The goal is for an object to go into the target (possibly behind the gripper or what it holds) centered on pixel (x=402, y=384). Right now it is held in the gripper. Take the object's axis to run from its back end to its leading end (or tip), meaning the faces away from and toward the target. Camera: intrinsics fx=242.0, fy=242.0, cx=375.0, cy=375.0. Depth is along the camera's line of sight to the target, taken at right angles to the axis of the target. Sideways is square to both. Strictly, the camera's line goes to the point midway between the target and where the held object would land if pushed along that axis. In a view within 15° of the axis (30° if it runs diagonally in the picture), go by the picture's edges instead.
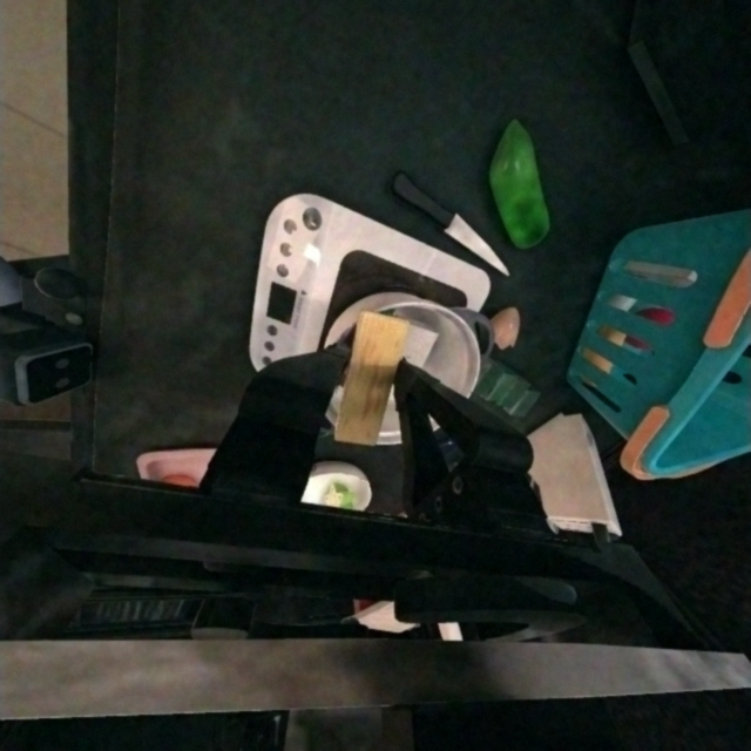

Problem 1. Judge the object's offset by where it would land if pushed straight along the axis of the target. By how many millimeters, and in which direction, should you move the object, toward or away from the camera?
28.3 mm away from the camera

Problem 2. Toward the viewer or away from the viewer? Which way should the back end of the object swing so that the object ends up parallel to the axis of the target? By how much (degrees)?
13° away

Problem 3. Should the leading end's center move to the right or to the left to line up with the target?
right

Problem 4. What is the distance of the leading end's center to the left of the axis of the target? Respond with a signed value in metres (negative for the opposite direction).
0.0191

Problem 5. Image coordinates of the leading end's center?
(367, 378)

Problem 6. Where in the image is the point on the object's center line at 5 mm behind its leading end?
(368, 381)

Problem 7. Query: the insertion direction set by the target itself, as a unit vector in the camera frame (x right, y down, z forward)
[-0.19, -0.52, 0.83]

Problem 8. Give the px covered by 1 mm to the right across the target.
1.4

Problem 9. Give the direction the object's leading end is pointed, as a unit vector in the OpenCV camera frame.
[-0.12, -0.32, 0.94]

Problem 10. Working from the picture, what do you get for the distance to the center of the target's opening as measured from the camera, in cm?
17.2 cm

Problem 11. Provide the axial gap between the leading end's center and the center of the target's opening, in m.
0.0185

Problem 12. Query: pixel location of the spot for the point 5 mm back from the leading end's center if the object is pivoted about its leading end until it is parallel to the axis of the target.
(369, 383)

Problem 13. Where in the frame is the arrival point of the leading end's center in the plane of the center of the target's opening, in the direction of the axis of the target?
(363, 363)
